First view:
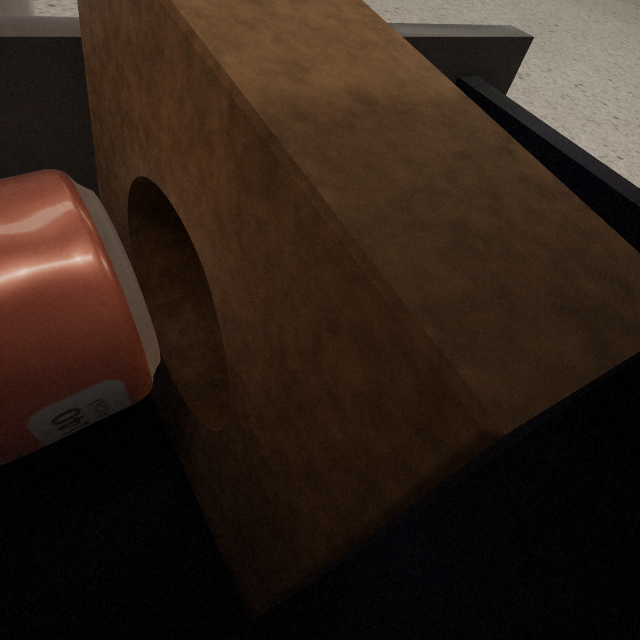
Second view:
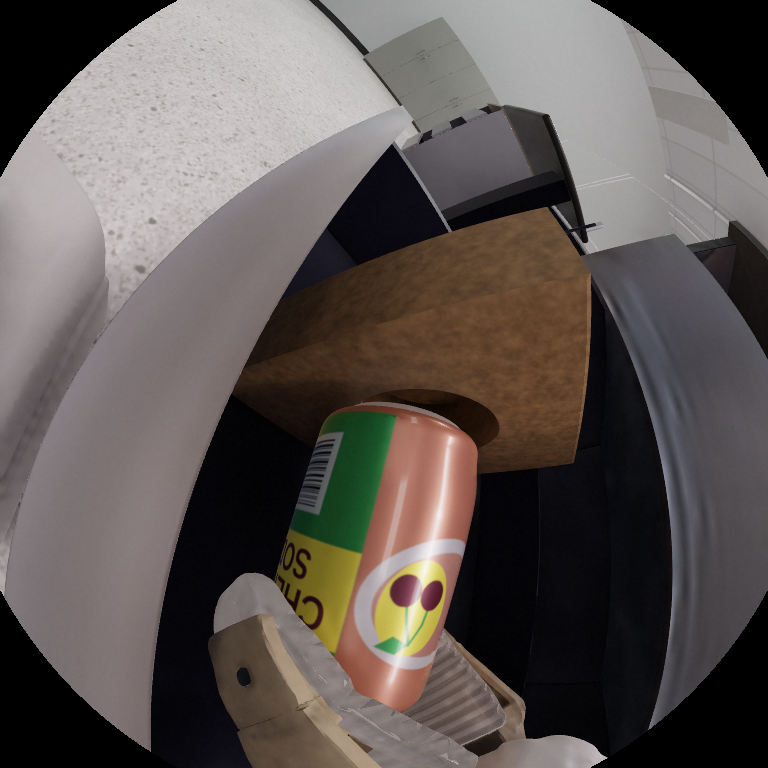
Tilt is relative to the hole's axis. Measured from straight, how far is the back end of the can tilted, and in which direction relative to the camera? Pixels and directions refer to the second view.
4°, away from the camera

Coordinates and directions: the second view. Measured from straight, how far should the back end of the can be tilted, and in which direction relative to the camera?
4°, toward the camera

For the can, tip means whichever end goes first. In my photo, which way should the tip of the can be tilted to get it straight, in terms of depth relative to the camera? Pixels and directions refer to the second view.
Away from the camera

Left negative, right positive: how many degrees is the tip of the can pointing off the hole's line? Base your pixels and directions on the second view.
6°

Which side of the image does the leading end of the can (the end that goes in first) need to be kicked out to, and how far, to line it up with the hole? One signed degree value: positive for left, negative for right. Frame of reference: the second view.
6°

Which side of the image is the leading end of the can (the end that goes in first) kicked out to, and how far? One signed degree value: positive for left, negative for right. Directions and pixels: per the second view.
-6°

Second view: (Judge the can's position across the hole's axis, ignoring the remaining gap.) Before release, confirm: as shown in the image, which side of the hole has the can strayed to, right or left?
Left

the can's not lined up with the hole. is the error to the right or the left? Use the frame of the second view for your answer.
to the left

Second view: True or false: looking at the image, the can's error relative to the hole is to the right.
False

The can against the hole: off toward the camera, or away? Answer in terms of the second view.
toward the camera

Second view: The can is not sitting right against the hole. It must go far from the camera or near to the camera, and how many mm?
Far from the camera, by 12.7 mm.

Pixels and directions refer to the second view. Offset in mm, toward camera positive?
12.7 mm
